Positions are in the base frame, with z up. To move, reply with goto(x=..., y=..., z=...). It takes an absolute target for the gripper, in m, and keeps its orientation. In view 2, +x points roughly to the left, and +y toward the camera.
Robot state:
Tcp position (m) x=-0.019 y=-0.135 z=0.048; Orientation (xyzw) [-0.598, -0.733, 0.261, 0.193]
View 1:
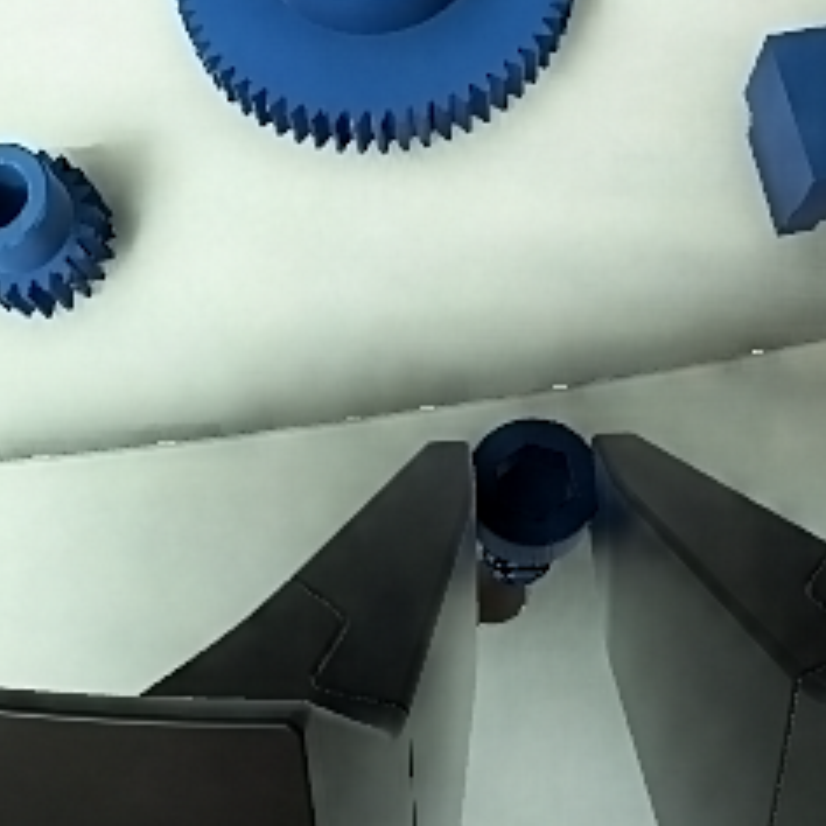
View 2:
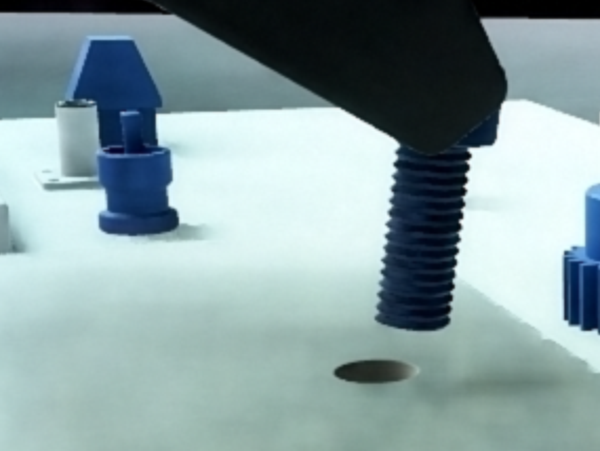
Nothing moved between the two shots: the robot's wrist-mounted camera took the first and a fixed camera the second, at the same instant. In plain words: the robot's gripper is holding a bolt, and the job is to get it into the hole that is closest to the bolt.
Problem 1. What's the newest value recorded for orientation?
[-0.598, -0.733, 0.261, 0.193]
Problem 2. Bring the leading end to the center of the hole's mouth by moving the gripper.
goto(x=-0.015, y=-0.137, z=0.042)
